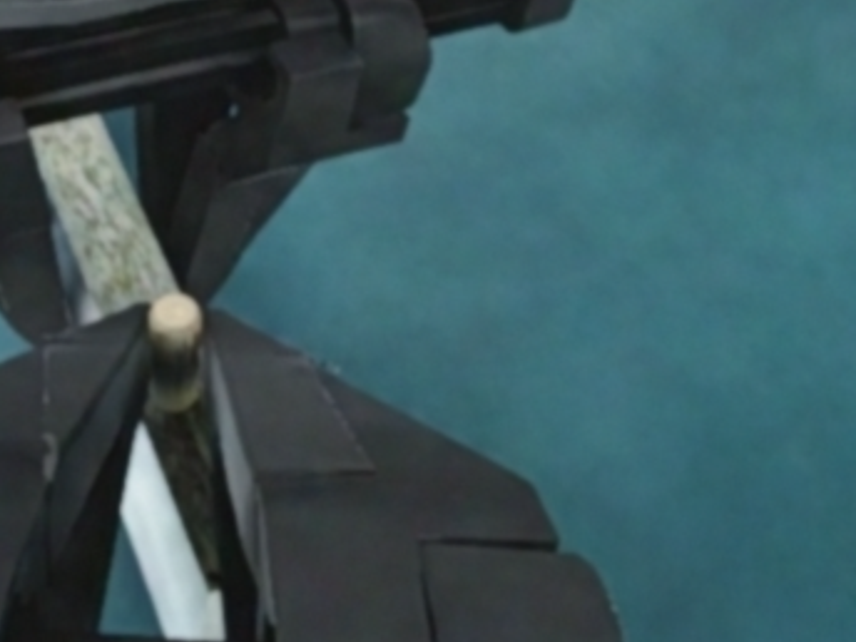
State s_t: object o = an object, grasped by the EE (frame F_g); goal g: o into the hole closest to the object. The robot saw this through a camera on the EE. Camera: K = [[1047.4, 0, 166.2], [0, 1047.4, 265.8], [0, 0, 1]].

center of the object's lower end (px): (173, 396)
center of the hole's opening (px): (177, 391)
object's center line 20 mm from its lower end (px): (175, 327)
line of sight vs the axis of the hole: 32.1°
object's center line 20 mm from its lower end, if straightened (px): (178, 327)
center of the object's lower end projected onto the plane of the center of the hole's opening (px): (172, 403)
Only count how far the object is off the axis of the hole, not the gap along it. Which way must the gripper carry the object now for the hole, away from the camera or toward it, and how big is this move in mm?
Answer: Away from the camera, 2.3 mm.
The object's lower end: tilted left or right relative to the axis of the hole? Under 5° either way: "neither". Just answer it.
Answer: neither
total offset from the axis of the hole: 0.24 cm
